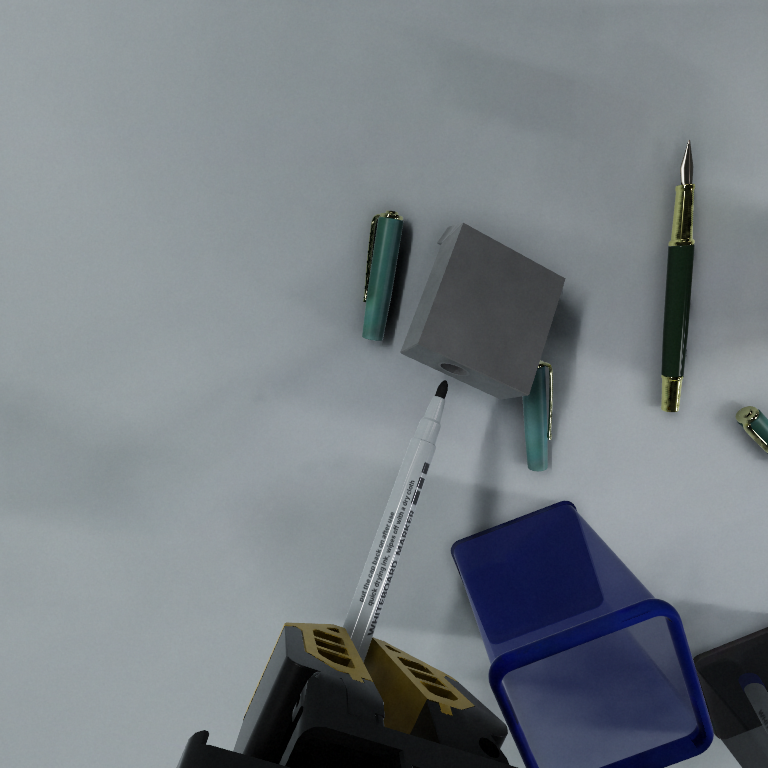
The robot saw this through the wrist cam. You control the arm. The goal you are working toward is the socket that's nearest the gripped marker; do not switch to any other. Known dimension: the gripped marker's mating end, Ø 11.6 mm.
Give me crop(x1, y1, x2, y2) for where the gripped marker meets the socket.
crop(370, 340, 510, 480)
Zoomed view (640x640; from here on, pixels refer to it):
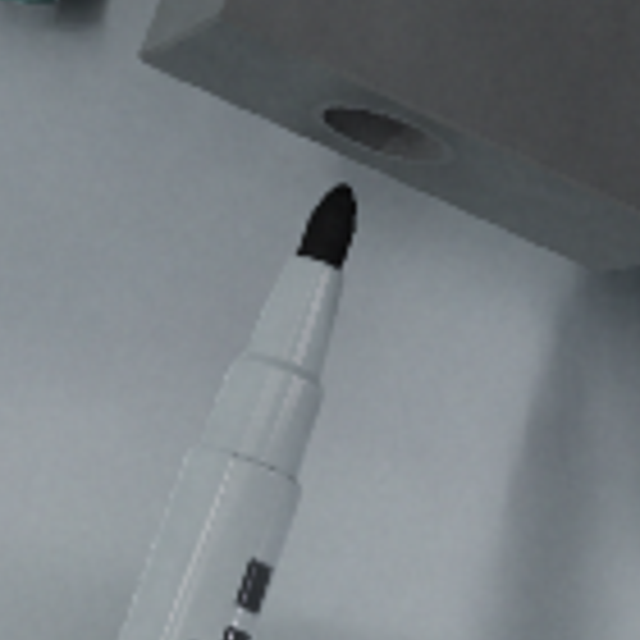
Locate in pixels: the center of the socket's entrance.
(382, 134)
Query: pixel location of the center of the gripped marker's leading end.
(345, 185)
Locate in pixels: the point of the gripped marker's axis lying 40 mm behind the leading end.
(207, 579)
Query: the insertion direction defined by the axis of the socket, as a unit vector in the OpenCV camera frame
[0.35, -0.91, 0.21]
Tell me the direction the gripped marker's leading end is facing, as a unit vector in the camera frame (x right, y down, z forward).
[0.35, -0.91, 0.23]
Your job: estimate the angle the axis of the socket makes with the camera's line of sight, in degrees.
73.6 deg
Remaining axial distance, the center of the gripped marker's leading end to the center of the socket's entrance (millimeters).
6 mm
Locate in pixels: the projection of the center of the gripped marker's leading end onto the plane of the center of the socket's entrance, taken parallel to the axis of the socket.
(366, 128)
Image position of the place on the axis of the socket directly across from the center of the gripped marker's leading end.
(362, 191)
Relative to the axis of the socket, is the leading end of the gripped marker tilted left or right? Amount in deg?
left, 0.2 deg
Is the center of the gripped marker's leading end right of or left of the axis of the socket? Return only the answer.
left
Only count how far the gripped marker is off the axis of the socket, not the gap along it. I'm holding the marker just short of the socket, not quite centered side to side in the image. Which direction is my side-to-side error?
Leftward.
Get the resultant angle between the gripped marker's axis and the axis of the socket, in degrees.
1.2 deg
